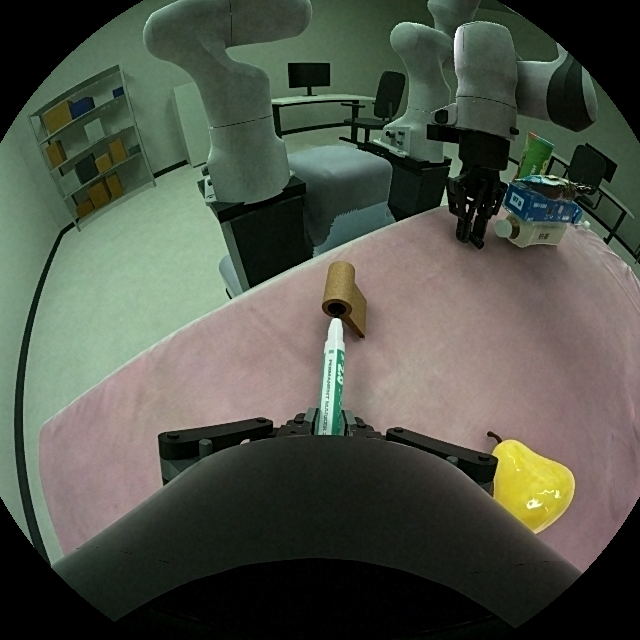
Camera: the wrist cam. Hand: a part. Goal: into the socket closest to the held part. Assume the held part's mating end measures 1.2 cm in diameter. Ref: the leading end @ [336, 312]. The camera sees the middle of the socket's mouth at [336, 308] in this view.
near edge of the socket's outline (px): [337, 302]
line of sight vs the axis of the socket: 52°
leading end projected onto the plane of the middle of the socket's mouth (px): [337, 310]
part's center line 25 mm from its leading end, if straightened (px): [333, 337]
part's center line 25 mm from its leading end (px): [335, 337]

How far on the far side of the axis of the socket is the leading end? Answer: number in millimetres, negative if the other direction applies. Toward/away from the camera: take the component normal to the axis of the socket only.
2
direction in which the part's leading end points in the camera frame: [0.09, -0.81, 0.58]
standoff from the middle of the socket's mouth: 2 mm

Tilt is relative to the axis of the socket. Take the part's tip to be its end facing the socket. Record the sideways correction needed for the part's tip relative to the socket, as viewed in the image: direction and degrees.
Right, 3°
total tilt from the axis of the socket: 3°
